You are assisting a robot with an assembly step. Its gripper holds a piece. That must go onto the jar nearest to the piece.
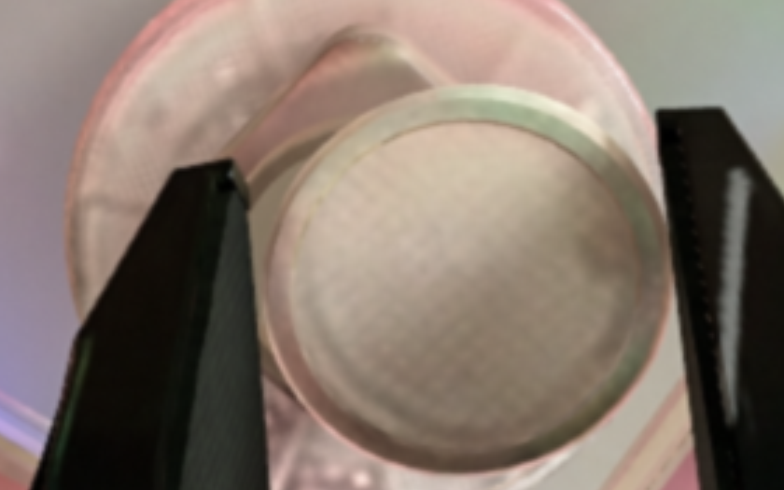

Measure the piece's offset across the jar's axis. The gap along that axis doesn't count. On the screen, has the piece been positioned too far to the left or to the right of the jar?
It has been positioned too far to the right.
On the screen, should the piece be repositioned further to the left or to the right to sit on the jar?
It should be repositioned further to the left.
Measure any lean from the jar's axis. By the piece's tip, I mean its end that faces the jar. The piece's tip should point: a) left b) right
a
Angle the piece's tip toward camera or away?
toward
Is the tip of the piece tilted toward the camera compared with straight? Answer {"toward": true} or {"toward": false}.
{"toward": false}
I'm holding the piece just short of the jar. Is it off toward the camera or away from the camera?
It's off toward the camera.
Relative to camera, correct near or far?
Far
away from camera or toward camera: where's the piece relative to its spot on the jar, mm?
toward camera, 1.5 mm
